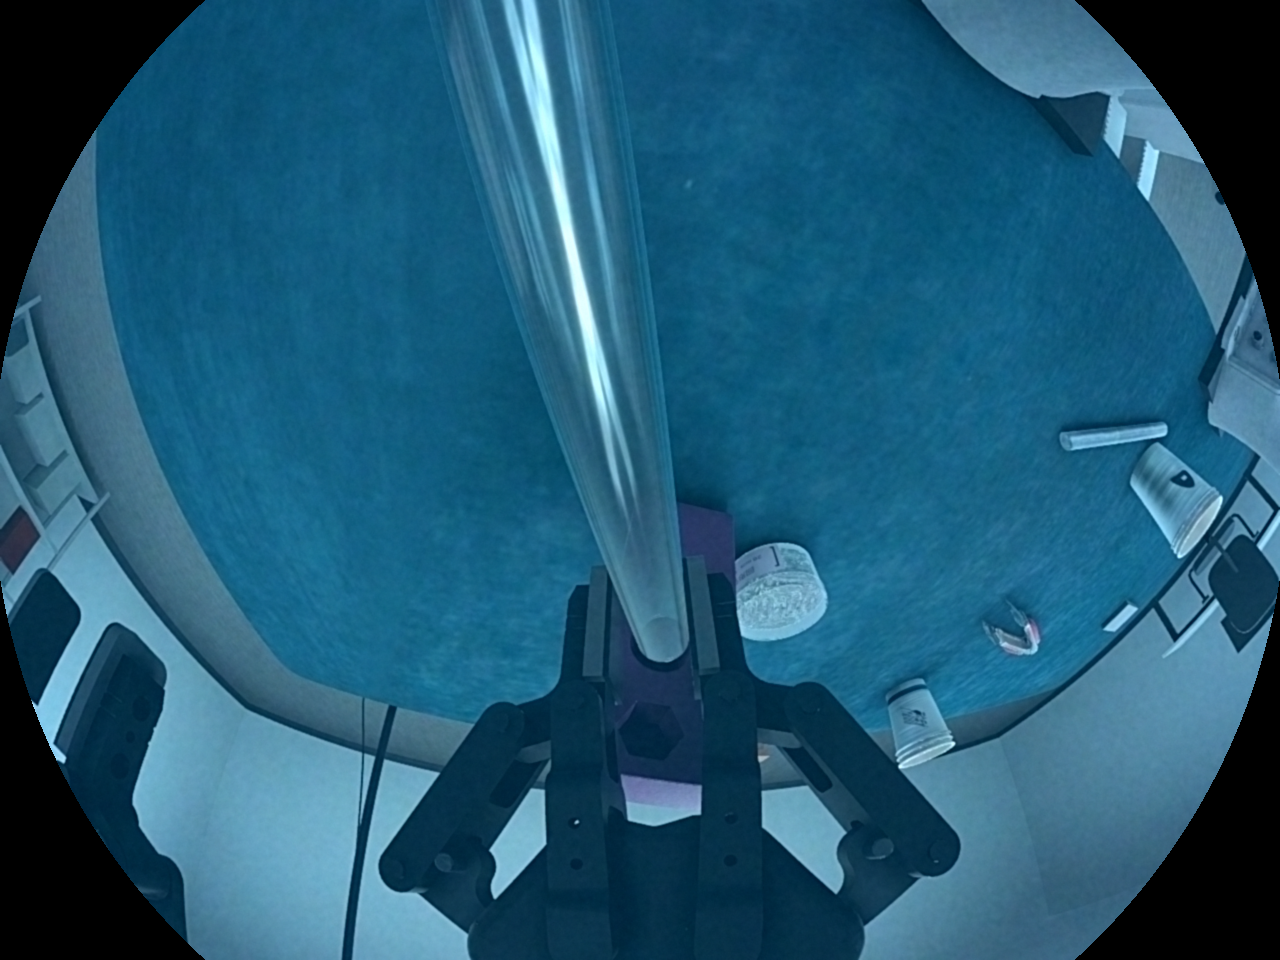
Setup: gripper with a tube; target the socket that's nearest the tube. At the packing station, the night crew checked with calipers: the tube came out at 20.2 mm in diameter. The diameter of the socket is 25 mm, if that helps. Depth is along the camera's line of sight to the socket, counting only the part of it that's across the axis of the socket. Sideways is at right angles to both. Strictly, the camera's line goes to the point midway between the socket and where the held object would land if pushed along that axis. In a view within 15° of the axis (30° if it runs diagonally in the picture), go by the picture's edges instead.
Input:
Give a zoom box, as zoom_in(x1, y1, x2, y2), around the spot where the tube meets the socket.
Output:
zoom_in(580, 520, 810, 750)
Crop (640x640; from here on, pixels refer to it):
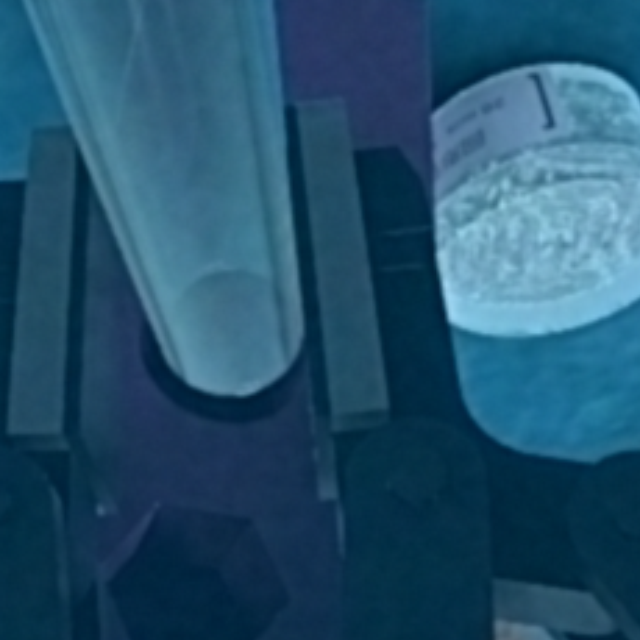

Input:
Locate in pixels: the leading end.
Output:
(231, 328)

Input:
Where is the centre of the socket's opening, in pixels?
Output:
(225, 346)

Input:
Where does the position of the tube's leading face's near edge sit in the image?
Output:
(207, 393)

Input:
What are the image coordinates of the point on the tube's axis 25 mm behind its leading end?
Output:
(215, 261)

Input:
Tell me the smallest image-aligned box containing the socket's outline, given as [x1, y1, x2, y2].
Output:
[139, 275, 308, 422]

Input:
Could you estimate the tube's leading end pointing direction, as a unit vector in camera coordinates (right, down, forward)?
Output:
[0.12, 0.63, 0.76]

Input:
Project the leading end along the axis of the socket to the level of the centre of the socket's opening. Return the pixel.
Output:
(222, 348)

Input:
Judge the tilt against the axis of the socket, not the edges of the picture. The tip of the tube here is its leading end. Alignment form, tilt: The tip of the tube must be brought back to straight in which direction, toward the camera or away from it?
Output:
The tip must be brought back 18.5° toward the camera.

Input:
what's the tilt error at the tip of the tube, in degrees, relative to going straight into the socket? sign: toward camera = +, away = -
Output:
-18.5°

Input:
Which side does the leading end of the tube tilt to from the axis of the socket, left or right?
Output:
Right

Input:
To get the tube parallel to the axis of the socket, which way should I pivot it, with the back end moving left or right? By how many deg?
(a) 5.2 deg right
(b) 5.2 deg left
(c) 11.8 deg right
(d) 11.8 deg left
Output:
c

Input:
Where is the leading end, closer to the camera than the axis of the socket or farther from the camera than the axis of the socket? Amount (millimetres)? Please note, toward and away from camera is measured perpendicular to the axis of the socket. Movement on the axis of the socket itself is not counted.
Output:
0.5 mm closer
